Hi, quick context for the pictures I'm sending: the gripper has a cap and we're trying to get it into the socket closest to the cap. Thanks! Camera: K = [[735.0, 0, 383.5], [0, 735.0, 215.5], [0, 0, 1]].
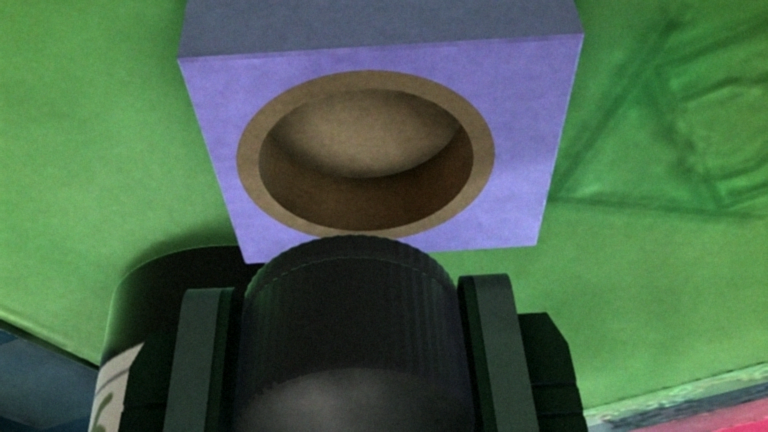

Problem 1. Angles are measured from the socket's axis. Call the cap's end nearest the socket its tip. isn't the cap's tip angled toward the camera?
no
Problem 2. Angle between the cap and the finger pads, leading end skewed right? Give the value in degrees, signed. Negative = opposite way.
0
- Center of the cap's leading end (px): [352, 307]
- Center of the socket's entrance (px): [366, 168]
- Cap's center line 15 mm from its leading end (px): [353, 390]
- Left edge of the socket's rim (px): [259, 172]
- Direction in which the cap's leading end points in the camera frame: [-0.05, -0.68, 0.74]
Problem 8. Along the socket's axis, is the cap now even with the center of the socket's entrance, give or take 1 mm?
No
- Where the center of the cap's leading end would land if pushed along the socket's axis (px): [347, 167]
